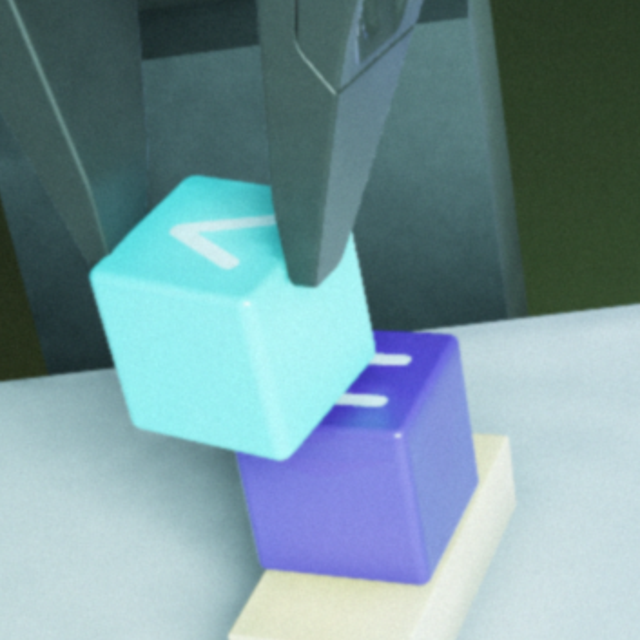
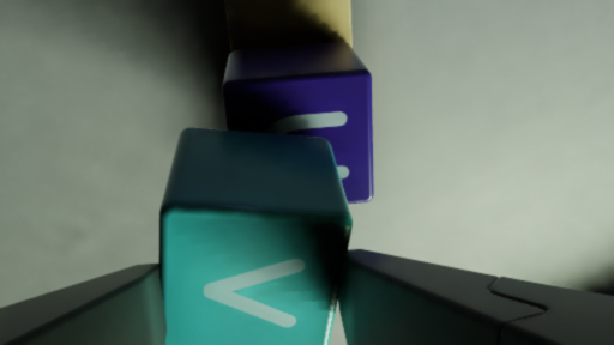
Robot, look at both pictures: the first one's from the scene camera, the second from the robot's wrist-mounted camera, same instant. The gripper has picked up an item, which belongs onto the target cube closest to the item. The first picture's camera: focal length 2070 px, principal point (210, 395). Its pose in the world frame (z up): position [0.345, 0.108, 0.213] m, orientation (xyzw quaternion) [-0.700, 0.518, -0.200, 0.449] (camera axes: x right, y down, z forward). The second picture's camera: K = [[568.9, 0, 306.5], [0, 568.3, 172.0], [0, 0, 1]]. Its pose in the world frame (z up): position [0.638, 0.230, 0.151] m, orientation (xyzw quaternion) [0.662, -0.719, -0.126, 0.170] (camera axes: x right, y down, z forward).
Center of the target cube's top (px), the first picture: (343, 375)
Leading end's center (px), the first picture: (255, 391)
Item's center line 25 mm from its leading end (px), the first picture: (222, 258)
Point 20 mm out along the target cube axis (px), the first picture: (323, 264)
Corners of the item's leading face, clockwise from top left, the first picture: (226, 323), (382, 353), (287, 467), (127, 430)
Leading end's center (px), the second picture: (251, 194)
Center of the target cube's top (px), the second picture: (302, 146)
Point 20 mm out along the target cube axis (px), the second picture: (310, 189)
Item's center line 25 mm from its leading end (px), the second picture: (251, 271)
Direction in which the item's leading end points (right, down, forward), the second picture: [-0.09, -0.47, 0.88]
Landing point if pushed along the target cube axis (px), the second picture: (251, 190)
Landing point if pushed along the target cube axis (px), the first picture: (257, 401)
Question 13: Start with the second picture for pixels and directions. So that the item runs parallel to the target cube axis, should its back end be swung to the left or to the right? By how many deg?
Left, 0.5°
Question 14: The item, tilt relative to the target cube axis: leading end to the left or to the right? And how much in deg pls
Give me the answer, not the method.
Left, 0.5°
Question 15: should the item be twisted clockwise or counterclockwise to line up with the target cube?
counterclockwise
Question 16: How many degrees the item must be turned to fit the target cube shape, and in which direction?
10.7° counterclockwise
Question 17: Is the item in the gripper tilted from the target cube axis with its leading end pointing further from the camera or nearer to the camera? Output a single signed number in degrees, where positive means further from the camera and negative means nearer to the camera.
-4.4
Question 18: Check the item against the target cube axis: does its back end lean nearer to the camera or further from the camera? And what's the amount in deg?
Further, 4.4°
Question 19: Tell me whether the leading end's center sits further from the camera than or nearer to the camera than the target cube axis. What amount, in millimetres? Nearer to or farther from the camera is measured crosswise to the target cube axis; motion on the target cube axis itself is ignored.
Further, 9 mm
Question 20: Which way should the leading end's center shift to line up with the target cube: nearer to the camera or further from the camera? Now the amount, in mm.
Nearer, 9 mm
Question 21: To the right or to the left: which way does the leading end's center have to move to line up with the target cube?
Right
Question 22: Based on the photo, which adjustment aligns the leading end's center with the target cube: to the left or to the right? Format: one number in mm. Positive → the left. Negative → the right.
-11
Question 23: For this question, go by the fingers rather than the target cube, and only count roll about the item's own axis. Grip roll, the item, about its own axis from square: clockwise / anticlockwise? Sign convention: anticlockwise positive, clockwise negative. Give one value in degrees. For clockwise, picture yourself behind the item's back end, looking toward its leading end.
-7.9
